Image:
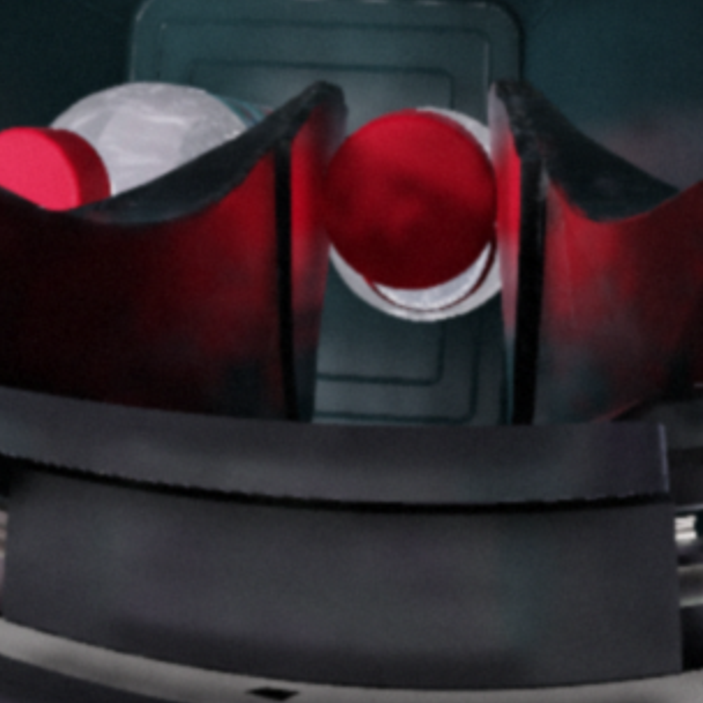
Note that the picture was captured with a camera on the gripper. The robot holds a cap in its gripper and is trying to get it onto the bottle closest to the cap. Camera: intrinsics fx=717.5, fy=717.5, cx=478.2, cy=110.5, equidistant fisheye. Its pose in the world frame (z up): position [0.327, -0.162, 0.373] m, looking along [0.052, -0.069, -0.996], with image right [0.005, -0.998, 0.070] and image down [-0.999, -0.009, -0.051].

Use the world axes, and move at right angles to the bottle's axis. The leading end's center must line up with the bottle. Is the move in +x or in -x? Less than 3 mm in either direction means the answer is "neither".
-x
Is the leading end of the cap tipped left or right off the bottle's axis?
Right
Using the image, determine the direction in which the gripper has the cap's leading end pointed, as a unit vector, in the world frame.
[0.11, -0.07, -0.99]
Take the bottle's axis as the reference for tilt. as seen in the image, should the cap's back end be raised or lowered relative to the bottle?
it should be raised.
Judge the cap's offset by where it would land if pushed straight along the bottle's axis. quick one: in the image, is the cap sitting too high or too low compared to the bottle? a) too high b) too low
a
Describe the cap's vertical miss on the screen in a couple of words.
Too far up
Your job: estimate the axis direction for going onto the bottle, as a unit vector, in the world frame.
[0.00, 0.00, -1.00]
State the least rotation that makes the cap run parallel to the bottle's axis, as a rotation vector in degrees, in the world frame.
[4, 6, 0]
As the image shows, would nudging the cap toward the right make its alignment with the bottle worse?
No
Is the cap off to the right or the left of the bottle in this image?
The left
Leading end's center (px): x=413, y=192
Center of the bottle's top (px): x=424, y=249
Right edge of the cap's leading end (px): x=497, y=193
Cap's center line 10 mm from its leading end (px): x=408, y=202
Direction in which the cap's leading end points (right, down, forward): [0.00, -0.06, 1.00]
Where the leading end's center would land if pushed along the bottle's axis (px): x=414, y=191
